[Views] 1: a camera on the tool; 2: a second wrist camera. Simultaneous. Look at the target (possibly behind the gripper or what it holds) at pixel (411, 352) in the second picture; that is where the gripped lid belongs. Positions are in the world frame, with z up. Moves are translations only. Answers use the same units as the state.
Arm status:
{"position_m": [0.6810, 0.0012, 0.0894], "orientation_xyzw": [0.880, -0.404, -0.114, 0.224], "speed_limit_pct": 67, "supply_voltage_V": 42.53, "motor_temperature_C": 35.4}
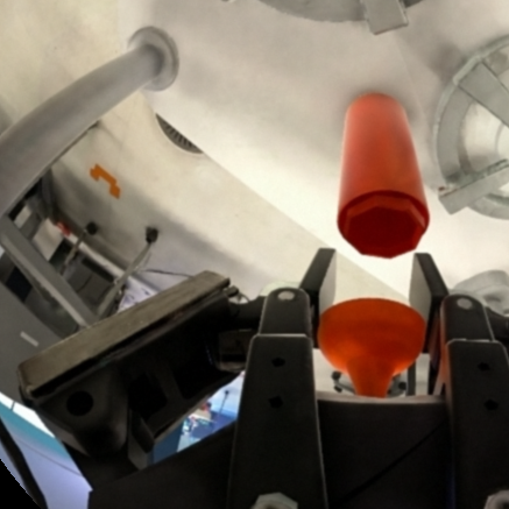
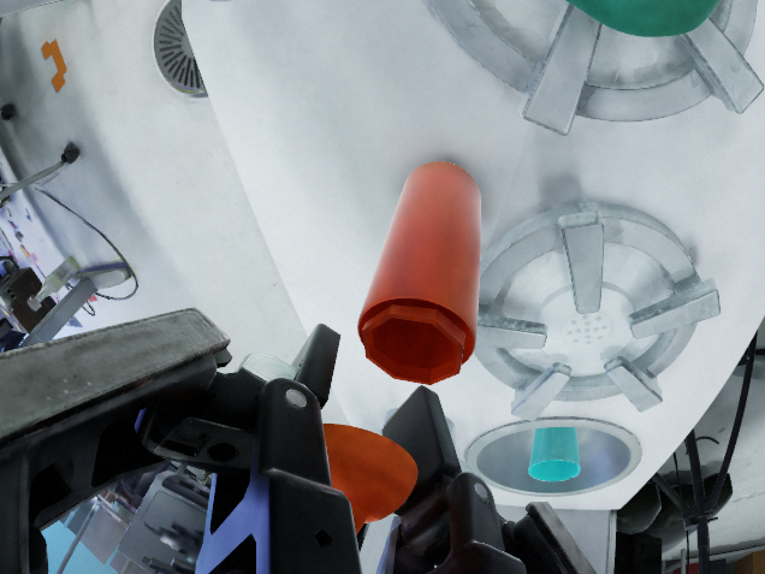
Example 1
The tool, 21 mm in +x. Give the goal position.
[0.7020, 0.0012, 0.0894]
